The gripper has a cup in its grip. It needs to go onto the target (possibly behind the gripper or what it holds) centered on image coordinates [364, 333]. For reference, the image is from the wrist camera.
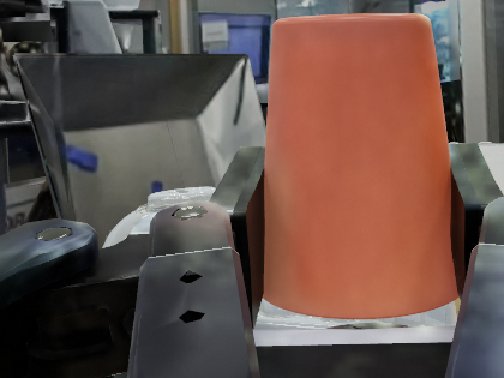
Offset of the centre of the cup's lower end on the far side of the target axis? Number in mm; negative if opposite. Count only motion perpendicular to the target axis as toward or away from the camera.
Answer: -2.4
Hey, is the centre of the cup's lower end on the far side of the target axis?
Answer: No
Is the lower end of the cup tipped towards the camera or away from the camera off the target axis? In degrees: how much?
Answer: Away, 3°
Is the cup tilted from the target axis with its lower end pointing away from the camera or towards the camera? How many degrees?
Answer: Away, 3°
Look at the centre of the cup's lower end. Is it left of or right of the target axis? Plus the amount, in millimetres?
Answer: Left, 0.2 mm
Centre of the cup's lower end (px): (361, 285)
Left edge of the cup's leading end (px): (256, 289)
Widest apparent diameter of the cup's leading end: 209 px
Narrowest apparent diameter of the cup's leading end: 67 px
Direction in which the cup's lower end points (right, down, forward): [0.04, 1.00, 0.07]
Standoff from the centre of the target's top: 10.2 mm
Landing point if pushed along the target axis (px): (364, 337)
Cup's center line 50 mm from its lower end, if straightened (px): (350, 29)
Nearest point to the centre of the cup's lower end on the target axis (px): (362, 282)
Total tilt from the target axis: 3°
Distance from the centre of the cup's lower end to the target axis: 2.4 mm
